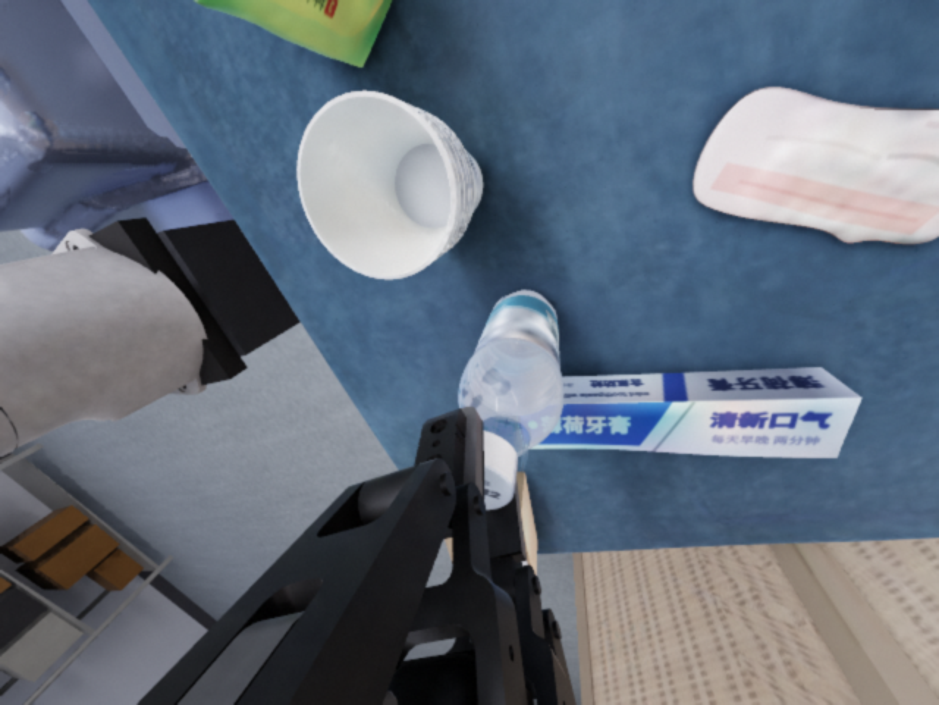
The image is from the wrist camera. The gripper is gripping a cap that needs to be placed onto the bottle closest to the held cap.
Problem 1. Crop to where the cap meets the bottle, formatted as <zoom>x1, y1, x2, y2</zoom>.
<zoom>410, 330, 580, 500</zoom>
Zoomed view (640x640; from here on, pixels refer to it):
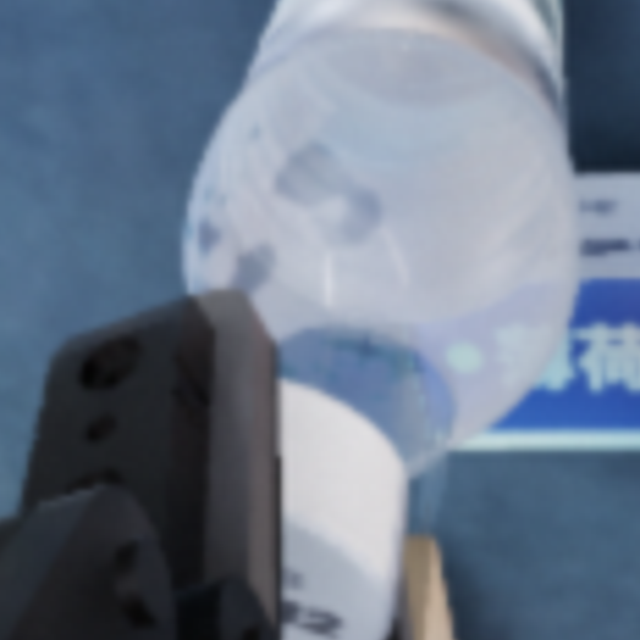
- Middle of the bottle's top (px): [336, 482]
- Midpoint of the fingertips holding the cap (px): [240, 494]

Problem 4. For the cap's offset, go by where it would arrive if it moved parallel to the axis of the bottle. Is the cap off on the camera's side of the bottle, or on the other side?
the camera's side
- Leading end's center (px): [269, 465]

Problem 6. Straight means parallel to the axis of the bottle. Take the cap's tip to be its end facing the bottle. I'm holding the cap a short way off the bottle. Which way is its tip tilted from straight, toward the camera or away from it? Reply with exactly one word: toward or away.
toward

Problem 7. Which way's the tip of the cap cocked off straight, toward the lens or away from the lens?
Toward
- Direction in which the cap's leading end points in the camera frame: [0.21, -0.57, 0.79]
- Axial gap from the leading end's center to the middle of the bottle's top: 7.3 mm
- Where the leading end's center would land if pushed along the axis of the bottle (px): [280, 418]
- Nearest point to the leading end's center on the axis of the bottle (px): [328, 532]
